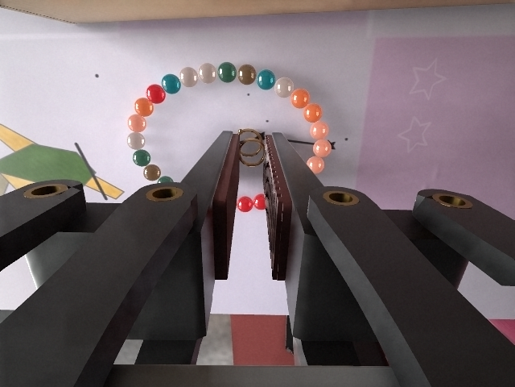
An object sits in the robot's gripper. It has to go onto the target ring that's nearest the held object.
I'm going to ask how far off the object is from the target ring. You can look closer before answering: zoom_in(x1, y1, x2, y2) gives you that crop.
zoom_in(210, 100, 310, 200)
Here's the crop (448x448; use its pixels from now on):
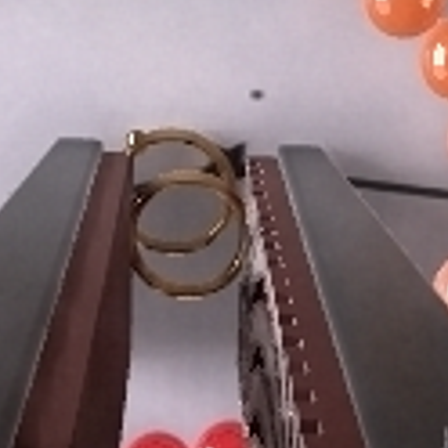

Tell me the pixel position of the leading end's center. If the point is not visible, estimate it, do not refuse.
(191, 230)

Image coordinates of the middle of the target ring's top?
(169, 191)

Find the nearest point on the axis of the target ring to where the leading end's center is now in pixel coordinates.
(168, 194)

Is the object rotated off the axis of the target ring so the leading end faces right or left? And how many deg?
Hard to tell from this view: somewhere between 27.0 degrees left and 1.0 degrees right. I'd look again from closer, or from another side.

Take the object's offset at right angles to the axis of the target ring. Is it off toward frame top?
No

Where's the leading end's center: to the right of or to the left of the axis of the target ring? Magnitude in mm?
right, 2.2 mm

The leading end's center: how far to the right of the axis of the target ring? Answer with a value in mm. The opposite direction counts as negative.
2.2

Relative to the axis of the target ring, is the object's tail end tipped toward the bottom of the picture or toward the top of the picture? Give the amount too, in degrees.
Unclear from this view: somewhere between 12.0 degrees up and 16.0 degrees down. A closer look or another angle would help.
